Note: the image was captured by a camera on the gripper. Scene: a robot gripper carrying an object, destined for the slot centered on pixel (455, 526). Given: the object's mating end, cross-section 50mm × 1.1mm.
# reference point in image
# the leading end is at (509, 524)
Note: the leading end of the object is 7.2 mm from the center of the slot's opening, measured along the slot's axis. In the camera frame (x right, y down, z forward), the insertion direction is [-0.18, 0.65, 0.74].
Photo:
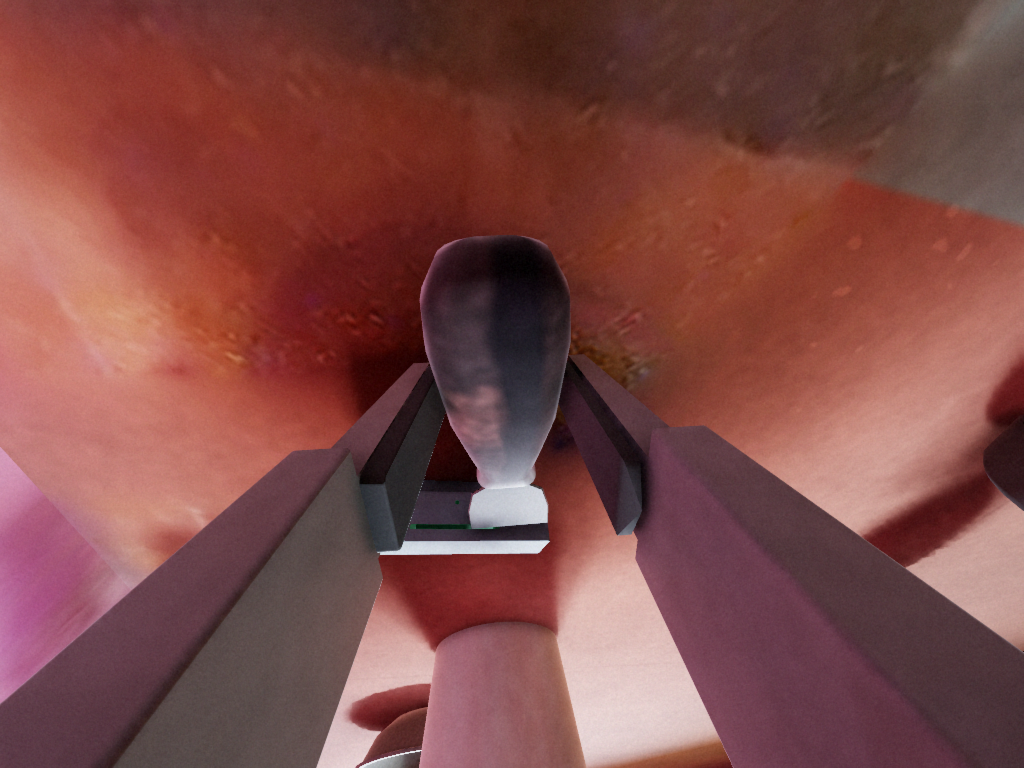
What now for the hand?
Swing the object's rear end 9° right and 9° away from the camera, pivoting on its leading end. Move the object 32.2 mm left and 11.0 mm toward the camera. Then guide it straight in.

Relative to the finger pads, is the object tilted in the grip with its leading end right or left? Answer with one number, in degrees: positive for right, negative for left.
0

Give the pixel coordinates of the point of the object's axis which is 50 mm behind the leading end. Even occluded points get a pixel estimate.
(508, 502)

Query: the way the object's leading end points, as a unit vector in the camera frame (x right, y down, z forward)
[0.01, 0.59, 0.81]

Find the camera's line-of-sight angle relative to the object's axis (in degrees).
12°

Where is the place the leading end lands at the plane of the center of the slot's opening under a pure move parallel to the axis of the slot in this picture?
(507, 528)

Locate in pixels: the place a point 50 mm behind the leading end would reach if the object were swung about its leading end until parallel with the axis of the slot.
(526, 494)

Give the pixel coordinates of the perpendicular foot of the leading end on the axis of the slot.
(456, 523)
